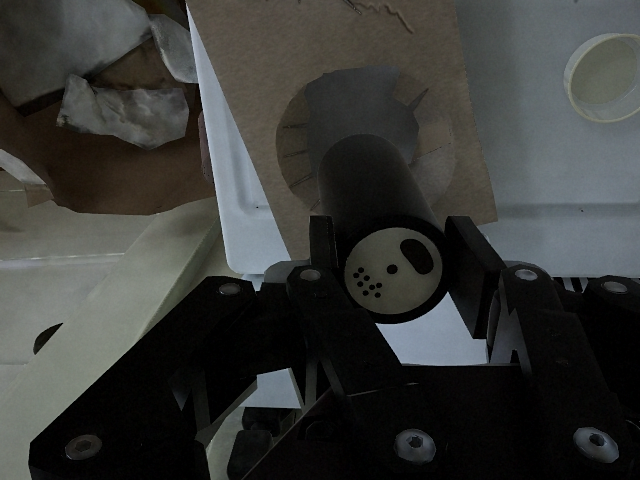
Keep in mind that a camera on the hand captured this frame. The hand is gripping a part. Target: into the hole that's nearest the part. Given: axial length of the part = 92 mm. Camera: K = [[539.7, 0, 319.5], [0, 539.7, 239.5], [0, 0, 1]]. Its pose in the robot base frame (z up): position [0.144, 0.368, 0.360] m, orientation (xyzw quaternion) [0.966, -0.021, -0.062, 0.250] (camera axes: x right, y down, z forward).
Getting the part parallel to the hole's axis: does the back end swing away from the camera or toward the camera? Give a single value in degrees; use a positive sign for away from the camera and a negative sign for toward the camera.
+5
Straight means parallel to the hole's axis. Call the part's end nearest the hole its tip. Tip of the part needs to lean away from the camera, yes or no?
No
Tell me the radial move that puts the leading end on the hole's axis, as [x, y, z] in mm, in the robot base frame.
[1.1, 7.3, 0.0]
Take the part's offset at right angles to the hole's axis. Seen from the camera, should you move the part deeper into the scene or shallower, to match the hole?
Shallower
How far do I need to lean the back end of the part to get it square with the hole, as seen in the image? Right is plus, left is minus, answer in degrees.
-8°
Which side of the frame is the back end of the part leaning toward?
Right
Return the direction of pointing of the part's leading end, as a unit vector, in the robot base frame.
[-0.15, -0.07, -0.99]
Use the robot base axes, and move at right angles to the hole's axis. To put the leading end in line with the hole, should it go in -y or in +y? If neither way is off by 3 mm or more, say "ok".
+y
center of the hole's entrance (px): (364, 151)
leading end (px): (361, 176)
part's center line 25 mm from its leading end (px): (368, 196)
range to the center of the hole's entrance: 25.6 cm
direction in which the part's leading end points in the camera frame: [-0.03, -0.42, 0.91]
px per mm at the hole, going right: 2.1
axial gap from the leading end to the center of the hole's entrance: 13.1 mm
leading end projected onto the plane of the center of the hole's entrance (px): (363, 166)
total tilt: 9°
